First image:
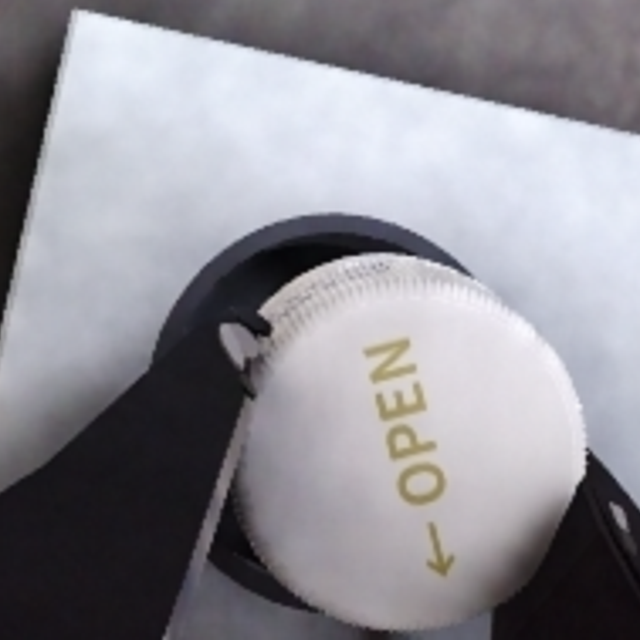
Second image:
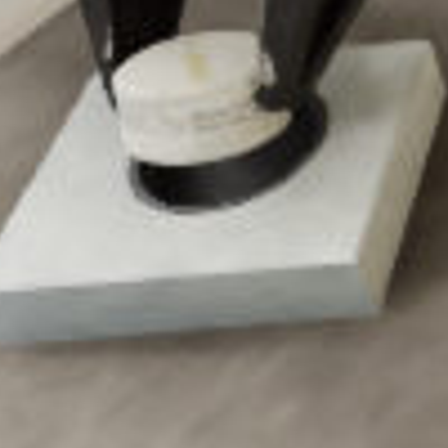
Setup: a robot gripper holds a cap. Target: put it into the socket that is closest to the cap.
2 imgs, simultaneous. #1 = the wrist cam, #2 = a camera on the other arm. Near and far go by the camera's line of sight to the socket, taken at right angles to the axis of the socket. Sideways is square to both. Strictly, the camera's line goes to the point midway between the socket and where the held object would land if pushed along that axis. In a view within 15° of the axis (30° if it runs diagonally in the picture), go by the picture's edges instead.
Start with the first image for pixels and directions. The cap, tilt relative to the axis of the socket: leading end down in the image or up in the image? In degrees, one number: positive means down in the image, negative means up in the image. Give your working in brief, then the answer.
Leading end at x=378, y=409
10 mm back along its center line: x=398, y=441
If it were straight, that would be at x=412, y=411
The difference has a component of 31.1 px down in the image
At about 11.87 px/mm, that's 31.1 / 11.87 = 2.6 mm
Its back end leans asin(2.6 / 10) = 15° that way, so its leading end points up in the image
Answer: -15

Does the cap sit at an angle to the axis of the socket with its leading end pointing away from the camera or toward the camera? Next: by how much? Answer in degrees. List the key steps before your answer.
Leading end at x=378, y=409
10 mm back along its center line: x=398, y=441
If it were straight, that would be at x=412, y=411
The difference has a component of 11.2 px toward the camera
At about 11.23 px/mm, that's 11.2 / 11.23 = 1.0 mm
Its back end leans asin(1.0 / 10) = 6° that way, so its leading end points away from the camera
Answer: 6° away

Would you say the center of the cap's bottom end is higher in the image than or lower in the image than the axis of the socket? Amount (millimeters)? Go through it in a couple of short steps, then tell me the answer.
Leading end at x=378, y=409, socket at x=341, y=406
Gap along the axis ≈ 5.1 mm
Pushed straight in, it lands at x=364, y=408
Its miss has a component of 0.1 px down in the image
Scale that way ≈ 10.31 px/mm
Offset = 0.1 / 10.31 = 0.0 mm
Answer: 0.0 mm
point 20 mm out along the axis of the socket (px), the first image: x=404, y=410
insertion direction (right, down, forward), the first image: [-0.16, 0.20, 0.97]
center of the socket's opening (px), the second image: x=230, y=143
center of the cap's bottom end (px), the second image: x=209, y=127
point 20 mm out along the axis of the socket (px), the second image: x=196, y=71
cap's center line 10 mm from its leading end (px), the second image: x=201, y=83
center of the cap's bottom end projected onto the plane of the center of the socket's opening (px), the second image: x=218, y=145
